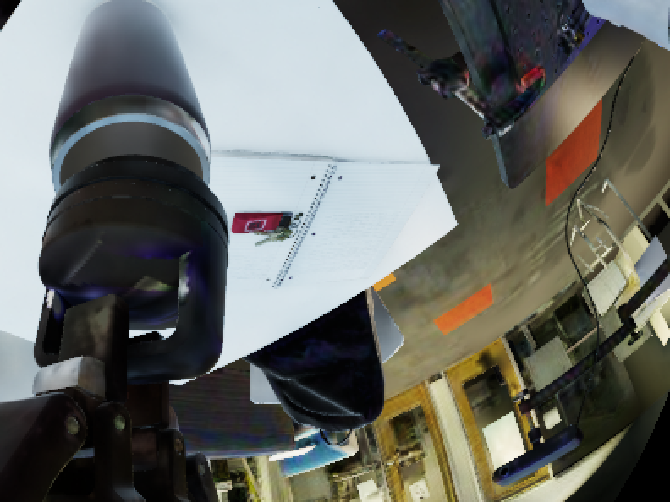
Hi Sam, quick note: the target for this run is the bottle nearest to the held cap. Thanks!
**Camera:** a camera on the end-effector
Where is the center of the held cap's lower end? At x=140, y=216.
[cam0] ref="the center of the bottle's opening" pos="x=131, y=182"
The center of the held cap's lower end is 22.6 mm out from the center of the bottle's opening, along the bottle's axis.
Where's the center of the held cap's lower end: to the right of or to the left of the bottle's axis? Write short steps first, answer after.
Leading end at x=140, y=216, bottle at x=131, y=182
Gap along the axis ≈ 22.6 mm
Pushed straight in, it lands at x=138, y=183
Its miss has a component of 7.0 px to the right
Scale that way ≈ 2.06 px/mm
Offset = 7.0 / 2.06 = 3.4 mm
So: Right

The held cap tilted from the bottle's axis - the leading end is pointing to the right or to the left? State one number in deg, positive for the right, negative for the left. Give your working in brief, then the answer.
Leading end at x=140, y=216
30 mm back along its center line: x=132, y=271
If it were straight, that would be at x=143, y=270
The difference has a component of 10.8 px to the left
At about 2.54 px/mm, that's 10.8 / 2.54 = 4.3 mm
Its tail end leans asin(4.3 / 30) = 8° that way, so its leading end points to the right
So: +8

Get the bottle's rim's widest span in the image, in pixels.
143

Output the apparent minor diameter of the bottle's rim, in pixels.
110

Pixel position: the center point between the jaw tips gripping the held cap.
x=119, y=322

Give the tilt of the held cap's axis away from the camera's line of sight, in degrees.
47

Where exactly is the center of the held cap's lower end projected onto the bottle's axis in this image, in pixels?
x=132, y=215
